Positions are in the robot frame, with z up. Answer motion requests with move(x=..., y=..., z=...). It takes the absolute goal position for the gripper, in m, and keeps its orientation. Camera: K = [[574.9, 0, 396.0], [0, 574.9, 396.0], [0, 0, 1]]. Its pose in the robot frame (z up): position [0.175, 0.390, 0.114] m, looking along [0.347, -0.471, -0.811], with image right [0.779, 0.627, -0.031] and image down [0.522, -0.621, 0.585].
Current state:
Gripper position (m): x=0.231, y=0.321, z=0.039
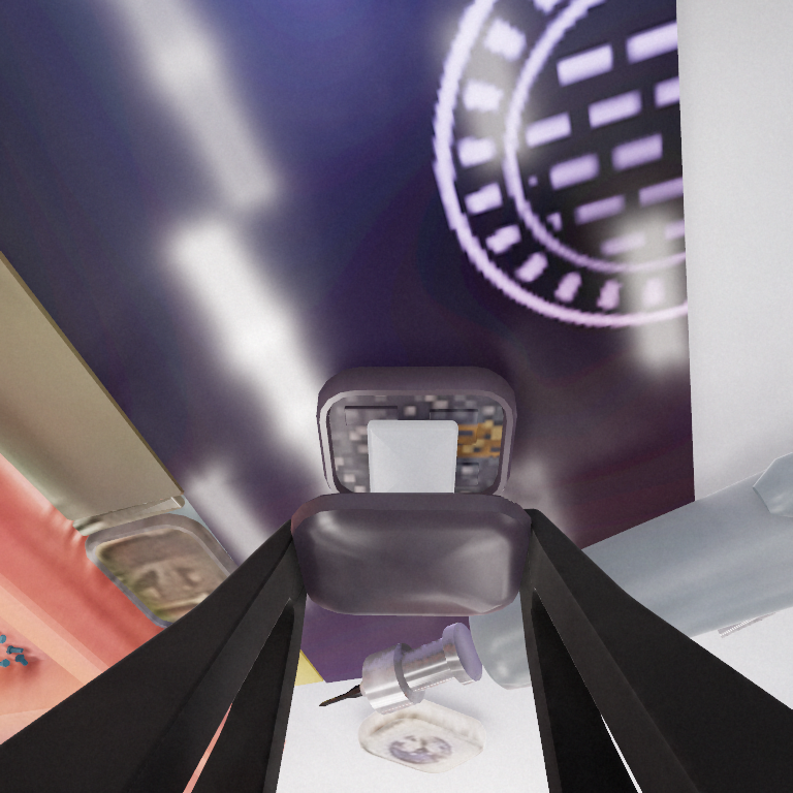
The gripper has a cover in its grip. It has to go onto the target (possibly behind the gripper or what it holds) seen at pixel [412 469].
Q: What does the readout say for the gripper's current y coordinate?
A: 0.321
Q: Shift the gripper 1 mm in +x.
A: move(x=0.232, y=0.321, z=0.039)
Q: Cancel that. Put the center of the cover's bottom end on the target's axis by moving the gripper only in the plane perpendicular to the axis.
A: move(x=0.233, y=0.318, z=0.039)
